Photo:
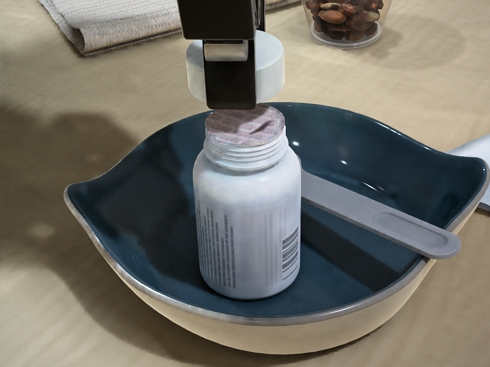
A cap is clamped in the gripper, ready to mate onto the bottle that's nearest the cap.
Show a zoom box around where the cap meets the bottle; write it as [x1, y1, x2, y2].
[120, 20, 310, 210]
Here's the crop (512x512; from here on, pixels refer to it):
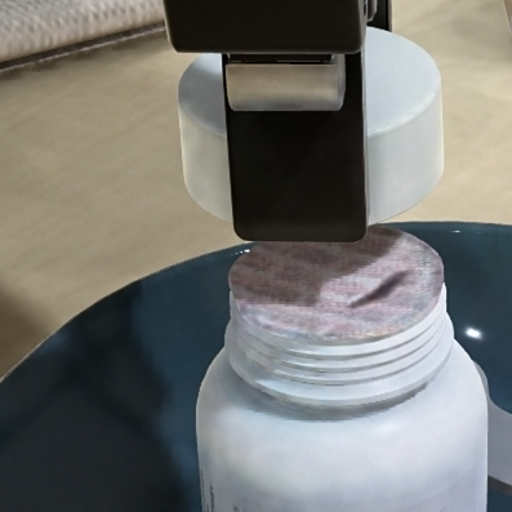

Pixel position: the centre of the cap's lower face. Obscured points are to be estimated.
(314, 168)

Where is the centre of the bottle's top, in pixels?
(335, 276)

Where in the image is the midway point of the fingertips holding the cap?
(316, 165)

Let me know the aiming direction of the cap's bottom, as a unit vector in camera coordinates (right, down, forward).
[0.05, 0.81, 0.59]

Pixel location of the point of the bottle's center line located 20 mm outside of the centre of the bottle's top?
(331, 172)

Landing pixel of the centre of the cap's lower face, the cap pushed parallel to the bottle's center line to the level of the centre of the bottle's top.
(316, 227)

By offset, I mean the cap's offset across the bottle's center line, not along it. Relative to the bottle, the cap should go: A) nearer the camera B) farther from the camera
A

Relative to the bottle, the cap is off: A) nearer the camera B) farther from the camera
B

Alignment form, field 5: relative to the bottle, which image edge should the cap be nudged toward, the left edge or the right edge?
Right edge

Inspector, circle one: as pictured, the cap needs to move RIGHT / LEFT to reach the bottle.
Right
